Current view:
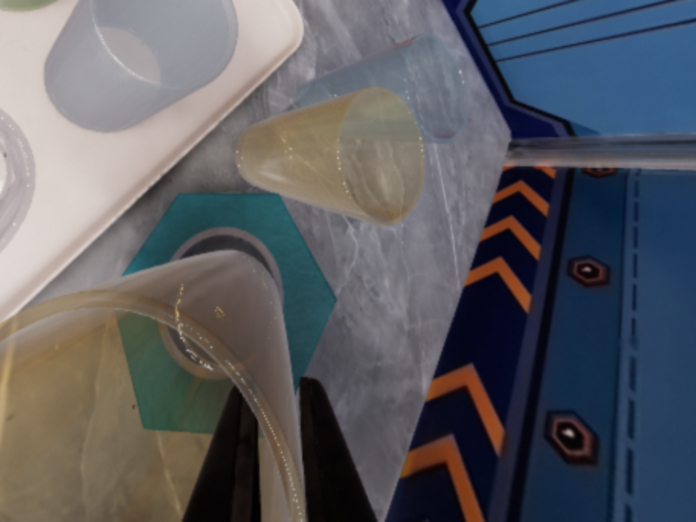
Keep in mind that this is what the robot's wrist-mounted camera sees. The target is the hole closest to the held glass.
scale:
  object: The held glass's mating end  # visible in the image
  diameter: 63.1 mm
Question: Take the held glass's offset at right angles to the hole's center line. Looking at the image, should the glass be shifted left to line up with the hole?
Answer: Yes
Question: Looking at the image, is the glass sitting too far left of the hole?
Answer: No
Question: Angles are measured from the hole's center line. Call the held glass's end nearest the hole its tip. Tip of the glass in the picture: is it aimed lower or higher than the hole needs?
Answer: higher
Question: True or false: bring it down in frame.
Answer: False
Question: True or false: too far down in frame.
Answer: True
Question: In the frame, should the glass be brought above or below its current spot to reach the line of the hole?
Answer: Above
